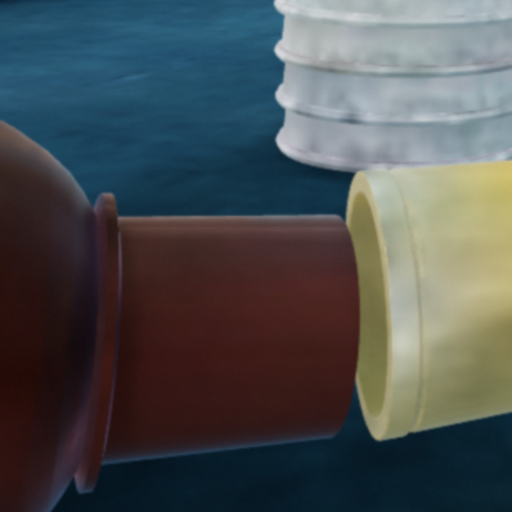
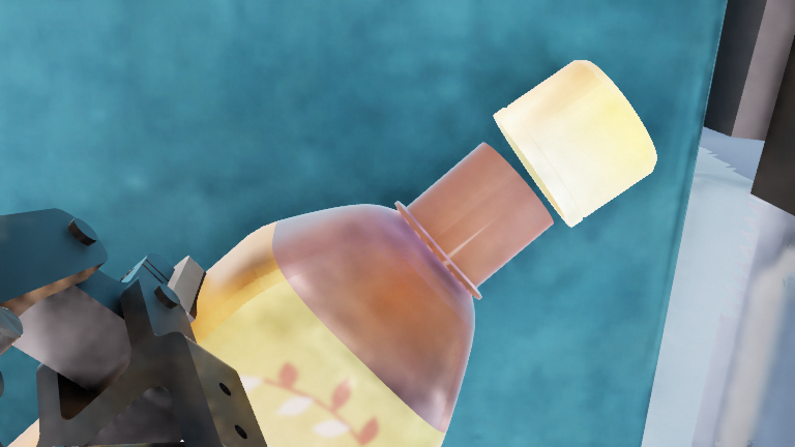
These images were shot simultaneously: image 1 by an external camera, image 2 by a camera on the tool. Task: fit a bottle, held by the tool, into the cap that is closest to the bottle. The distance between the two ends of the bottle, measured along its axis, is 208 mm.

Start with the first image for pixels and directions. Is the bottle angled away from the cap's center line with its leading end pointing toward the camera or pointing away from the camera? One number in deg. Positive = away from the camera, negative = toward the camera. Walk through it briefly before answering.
If it were straight, the bottle would be seen about 83° from end-on
It's seen about 75° from end-on
Its tail end leans 83 - 75 = 8° toward the camera, so its leading end points away from the camera
Answer: 8
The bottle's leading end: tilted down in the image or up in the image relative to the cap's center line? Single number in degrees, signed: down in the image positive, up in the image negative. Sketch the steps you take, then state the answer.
Leading end at [332, 323]
20 mm back along its center line: [139, 337]
If it were straight, that would be at [138, 352]
The difference has a component of 15.2 px up in the image
At about 9.6 px/mm, that's 15.2 / 9.6 = 1.6 mm
Its tail end leans asin(1.6 / 20) = 5° that way, so its leading end points down in the image
Answer: 5
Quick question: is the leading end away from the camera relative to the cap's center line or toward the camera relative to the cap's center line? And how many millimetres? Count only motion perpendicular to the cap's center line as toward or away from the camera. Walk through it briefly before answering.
The first image: leading end at [332, 323], cap at [366, 302]
The second image: leading end at [517, 182], cap at [531, 171]
Let g be the gap along the axis, d the offset away from the first image's camera, and s the offset downward in the first image
s ≈ 1.8 mm
In the first image it looks 3.9 mm out along the axis: 0.99 g + 0.16 d = 3.9
In the second image it looks 0.4 mm across the axis (down is positive): -1.0 d + 0.09 s = 0.4
Solving: g = 4.0 mm, d = -0.2 mm
Answer: toward, 0.2 mm
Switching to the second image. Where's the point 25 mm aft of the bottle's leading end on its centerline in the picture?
[436, 253]
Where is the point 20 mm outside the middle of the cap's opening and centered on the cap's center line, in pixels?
[459, 220]
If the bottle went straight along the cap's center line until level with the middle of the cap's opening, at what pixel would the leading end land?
[532, 172]
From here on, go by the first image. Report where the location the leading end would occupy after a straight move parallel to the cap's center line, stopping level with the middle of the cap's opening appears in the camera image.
[367, 318]
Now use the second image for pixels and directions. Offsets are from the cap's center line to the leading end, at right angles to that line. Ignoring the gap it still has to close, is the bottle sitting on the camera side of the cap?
No
